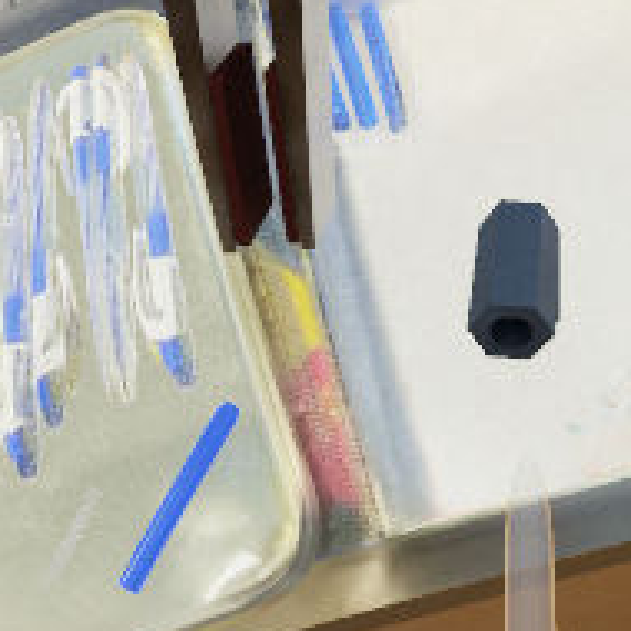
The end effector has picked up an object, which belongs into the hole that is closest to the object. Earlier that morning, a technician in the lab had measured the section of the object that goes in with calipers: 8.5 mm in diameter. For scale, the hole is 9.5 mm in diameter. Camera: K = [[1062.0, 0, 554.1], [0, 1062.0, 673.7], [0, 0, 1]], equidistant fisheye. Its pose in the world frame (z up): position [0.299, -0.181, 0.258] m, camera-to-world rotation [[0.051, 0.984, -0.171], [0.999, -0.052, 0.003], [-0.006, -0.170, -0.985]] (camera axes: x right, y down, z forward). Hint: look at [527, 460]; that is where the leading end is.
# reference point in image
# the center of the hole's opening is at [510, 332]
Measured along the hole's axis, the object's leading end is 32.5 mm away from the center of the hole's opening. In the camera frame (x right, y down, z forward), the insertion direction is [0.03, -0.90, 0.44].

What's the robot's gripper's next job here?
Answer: Swing the object's back end 3° left, pivoting on its leading end. Shift the object 5 mm left and 2 mm to the near side. Then guide it straight in.

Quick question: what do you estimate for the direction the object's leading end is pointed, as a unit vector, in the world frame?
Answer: [-0.96, 0.03, -0.29]

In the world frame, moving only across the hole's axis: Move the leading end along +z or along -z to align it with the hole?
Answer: +z
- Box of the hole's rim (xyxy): [488, 317, 533, 347]
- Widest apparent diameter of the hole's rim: 45 px
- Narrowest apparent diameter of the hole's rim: 31 px
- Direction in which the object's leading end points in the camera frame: [-0.02, -0.89, 0.45]
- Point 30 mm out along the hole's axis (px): [502, 442]
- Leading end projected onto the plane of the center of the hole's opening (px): [535, 339]
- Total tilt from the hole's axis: 3°
